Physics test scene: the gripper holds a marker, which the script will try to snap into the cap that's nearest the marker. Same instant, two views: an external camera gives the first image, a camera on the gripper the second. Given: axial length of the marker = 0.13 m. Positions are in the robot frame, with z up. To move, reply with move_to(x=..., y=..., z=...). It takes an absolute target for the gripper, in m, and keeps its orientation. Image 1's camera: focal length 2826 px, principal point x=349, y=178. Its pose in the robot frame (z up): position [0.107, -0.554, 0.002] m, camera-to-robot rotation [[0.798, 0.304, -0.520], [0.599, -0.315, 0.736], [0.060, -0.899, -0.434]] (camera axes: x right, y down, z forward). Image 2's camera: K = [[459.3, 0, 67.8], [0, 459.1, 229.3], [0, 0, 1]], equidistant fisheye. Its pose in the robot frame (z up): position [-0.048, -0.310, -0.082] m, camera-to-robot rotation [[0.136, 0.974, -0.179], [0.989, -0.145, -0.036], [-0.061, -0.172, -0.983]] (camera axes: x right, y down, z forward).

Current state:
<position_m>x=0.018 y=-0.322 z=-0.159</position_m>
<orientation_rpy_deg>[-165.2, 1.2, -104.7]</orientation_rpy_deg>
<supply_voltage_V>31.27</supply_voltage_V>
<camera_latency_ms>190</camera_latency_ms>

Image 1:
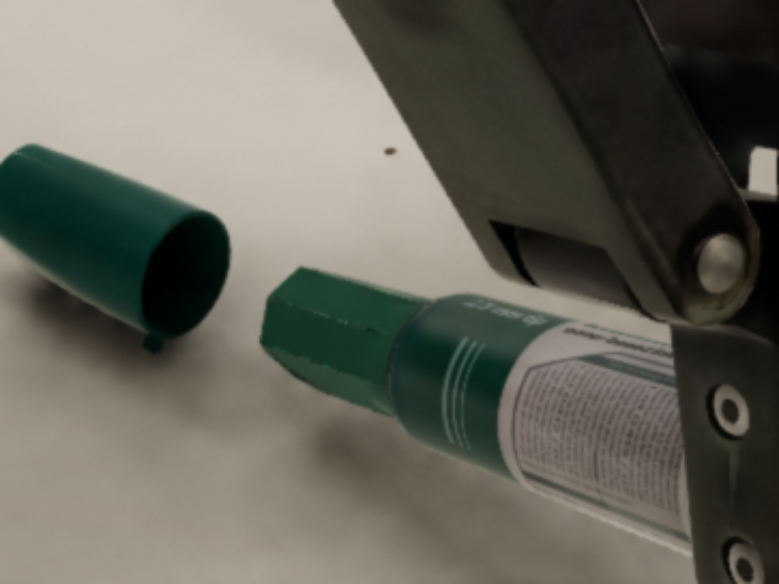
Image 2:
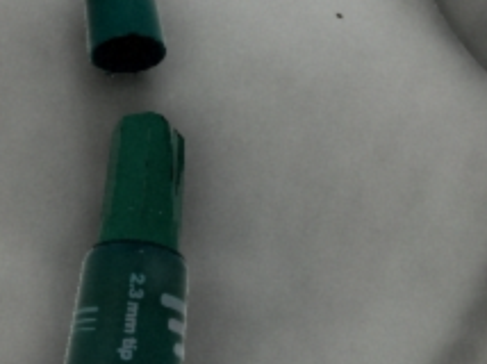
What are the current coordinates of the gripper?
x=0.018 y=-0.322 z=-0.159
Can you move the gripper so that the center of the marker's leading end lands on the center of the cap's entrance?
move_to(x=-0.002, y=-0.323, z=-0.159)
